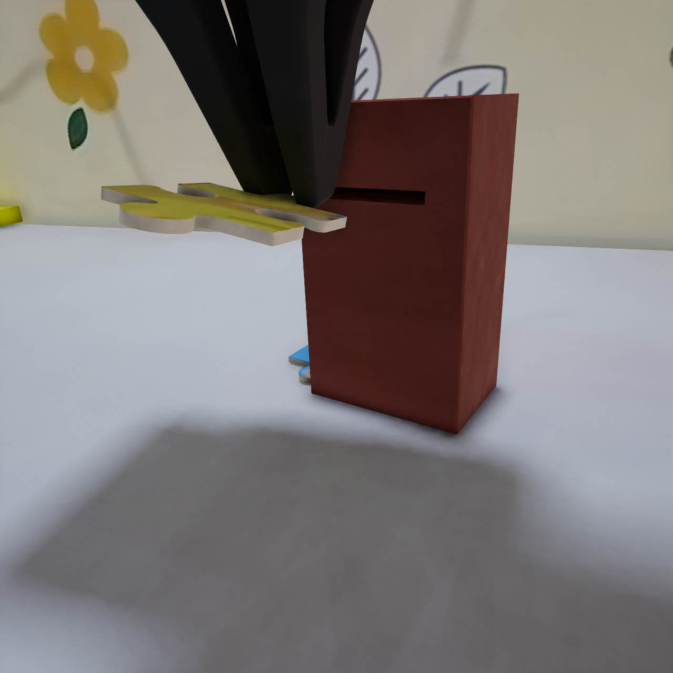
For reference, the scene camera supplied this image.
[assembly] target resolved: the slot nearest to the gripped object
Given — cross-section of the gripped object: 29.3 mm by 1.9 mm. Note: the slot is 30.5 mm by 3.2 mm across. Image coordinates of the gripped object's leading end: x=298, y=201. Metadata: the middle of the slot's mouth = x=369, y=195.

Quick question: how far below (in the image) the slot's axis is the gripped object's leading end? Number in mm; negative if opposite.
-3.0
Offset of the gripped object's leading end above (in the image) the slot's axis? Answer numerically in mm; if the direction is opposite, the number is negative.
3.0
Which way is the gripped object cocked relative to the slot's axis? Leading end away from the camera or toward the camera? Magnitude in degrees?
away, 13.8°
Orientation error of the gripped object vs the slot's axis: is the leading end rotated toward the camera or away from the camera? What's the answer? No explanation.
away
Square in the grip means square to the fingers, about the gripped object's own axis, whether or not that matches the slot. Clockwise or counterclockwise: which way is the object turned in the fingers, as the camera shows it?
clockwise
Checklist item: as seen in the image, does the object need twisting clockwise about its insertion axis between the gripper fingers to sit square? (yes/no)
No
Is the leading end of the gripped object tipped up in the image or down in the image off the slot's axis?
down
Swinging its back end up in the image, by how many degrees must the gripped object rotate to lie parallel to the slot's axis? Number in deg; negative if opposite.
-3.1
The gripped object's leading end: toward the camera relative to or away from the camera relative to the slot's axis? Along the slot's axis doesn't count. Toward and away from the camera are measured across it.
toward
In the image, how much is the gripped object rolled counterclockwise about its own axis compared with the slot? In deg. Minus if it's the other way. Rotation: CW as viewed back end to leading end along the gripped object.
-10.5
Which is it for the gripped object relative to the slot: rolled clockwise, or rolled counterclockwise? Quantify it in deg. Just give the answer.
clockwise, 10.5°
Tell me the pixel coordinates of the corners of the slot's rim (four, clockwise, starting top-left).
x=320, y=186, x=424, y=191, x=424, y=205, x=320, y=198
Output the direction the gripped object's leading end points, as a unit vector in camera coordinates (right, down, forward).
[0.35, -0.26, 0.90]
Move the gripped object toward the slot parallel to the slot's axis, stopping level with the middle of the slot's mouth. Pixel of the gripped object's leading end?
x=377, y=180
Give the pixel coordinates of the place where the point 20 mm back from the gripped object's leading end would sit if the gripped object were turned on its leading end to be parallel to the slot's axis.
x=230, y=219
